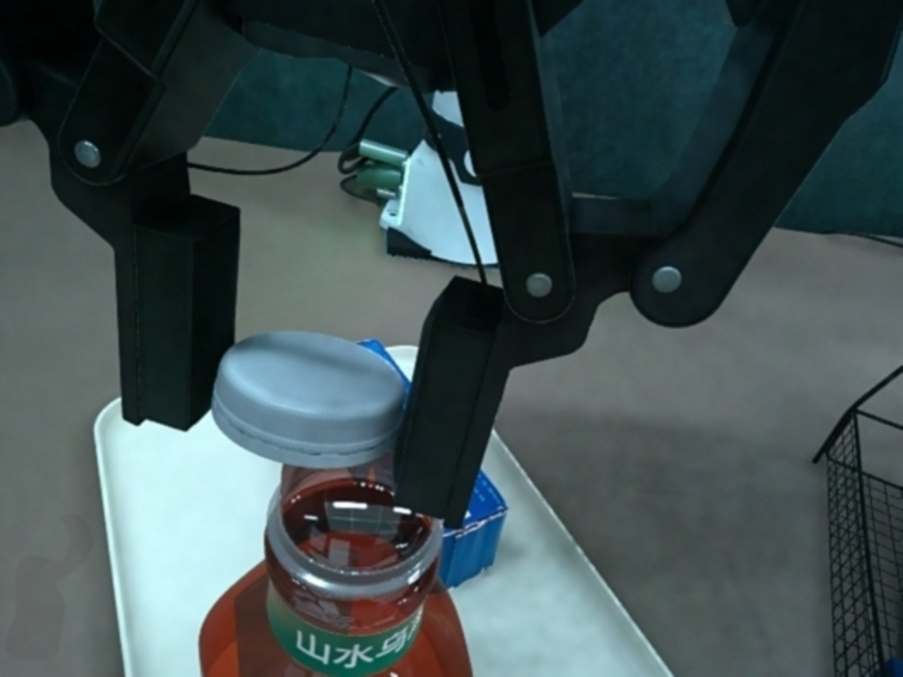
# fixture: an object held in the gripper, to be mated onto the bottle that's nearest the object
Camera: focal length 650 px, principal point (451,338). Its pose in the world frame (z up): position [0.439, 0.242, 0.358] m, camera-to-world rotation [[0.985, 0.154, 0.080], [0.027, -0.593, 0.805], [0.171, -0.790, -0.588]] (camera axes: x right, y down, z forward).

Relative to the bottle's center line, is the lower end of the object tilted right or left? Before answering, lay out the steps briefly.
Lower end at (308,415)
10 mm back along its center line: (316,374)
If it were straight, that would be at (310,380)
The difference has a component of 5.0 px right
At about 4.84 px/mm, that's 5.0 / 4.84 = 1.0 mm
Its upper end leans asin(1.0 / 10) = 6° that way, so its lower end points left
Answer: Left
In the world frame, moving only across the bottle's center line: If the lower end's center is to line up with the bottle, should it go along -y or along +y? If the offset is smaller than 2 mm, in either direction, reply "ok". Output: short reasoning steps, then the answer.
Move right ≈ 13.0 mm, along [1.00, 0.10, 0.00]
Move farther from the camera ≈ -7.7 mm, along [-0.10, 1.00, 0.00]
y: 13.0 × 0.1 + -7.7 × 1.0 = -6.4 mm
Answer: -y
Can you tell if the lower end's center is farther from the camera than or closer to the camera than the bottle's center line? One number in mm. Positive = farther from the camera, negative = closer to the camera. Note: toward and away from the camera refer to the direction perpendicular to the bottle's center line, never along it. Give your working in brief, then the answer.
Lower end at (308,415), bottle at (362,474)
Gap along the axis ≈ 9.6 mm
Pushed straight on, it lands at (306,445)
Its miss has a component of 25.9 px farther from the camera
Scale that way ≈ 3.39 px/mm
Offset = 25.9 / 3.39 = 7.6 mm
Answer: 7.6
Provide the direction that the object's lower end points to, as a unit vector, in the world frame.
[-0.08, -0.26, -0.96]
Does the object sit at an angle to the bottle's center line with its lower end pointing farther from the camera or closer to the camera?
Closer
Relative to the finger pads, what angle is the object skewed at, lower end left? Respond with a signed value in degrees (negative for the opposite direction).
0
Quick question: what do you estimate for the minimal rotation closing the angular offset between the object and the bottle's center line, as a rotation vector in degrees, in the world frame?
[15, -4, 0]
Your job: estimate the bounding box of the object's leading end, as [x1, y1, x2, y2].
[211, 372, 398, 469]
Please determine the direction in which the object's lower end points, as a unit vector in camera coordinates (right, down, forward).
[-0.25, 0.90, 0.35]
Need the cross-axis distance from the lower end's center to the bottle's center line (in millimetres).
15.1
